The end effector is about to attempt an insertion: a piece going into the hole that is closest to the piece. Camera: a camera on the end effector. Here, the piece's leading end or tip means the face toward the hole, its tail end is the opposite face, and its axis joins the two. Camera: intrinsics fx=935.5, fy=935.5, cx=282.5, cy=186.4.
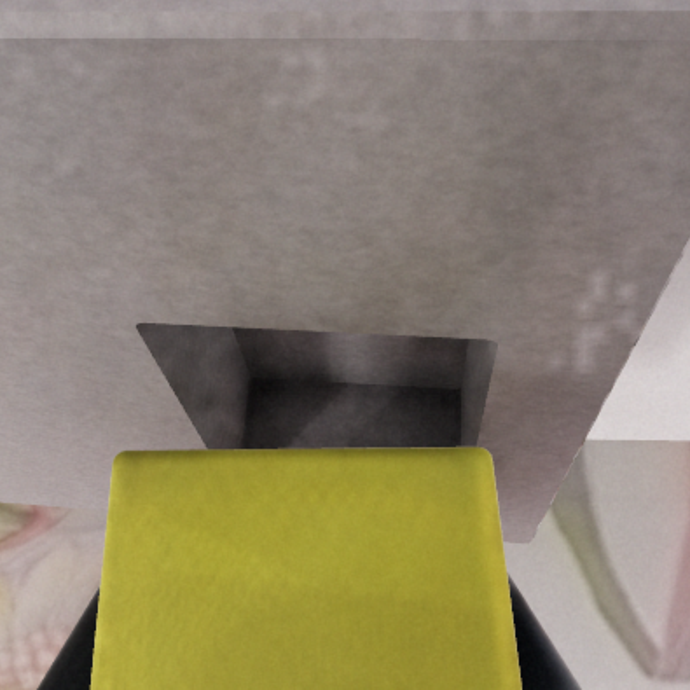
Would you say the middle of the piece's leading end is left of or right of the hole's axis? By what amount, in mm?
2 mm left

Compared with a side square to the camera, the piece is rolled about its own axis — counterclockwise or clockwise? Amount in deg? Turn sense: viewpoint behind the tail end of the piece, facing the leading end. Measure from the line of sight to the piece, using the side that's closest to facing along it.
0°

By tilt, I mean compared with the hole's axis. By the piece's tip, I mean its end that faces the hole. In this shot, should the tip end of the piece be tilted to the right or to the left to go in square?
It should be tilted to the right.

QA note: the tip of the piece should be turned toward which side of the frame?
Right

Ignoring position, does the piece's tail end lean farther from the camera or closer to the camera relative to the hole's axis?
closer

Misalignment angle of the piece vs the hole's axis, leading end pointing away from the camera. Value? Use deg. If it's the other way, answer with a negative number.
2

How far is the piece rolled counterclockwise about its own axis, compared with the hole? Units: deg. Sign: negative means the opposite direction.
-5

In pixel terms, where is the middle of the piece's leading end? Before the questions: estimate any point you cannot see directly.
(302,535)

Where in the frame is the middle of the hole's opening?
(333,439)

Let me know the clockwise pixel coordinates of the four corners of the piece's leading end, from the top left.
(111,446), (493,442), (418,589), (188,591)

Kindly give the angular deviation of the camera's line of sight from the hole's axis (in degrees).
73

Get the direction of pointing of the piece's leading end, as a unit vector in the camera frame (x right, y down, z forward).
[0.00, -0.83, 0.55]

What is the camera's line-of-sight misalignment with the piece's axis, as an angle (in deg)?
77

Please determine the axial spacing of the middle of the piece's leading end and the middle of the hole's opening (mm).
10

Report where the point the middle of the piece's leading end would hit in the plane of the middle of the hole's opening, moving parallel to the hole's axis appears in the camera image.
(310,437)

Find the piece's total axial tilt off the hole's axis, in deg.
6
